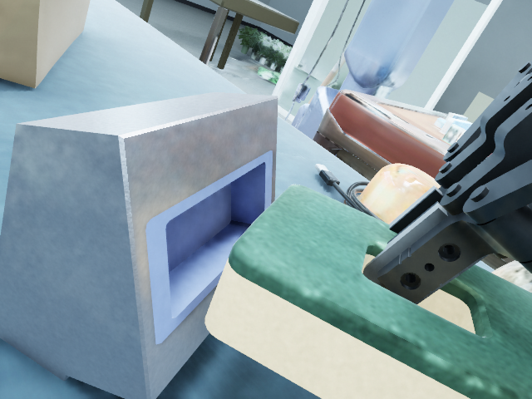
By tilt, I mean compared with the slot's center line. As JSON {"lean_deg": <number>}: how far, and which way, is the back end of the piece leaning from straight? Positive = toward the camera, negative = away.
{"lean_deg": -11}
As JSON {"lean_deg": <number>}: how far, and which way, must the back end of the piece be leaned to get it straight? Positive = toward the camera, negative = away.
{"lean_deg": 11}
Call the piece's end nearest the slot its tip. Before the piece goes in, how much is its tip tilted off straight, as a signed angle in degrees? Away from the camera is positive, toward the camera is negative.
-11°
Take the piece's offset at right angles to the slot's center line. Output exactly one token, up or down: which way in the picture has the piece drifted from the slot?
down
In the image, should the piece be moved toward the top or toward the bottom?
Top
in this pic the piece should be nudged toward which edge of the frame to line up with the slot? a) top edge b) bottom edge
a
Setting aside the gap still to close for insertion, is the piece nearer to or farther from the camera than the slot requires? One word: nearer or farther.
farther
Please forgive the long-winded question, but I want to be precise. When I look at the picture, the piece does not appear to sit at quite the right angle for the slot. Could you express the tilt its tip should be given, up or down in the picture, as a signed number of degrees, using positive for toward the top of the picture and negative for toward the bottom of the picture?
-15°
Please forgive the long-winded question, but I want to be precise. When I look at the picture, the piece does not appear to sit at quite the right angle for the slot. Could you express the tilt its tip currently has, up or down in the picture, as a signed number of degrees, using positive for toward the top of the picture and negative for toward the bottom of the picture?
+15°
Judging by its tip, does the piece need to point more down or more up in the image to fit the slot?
down
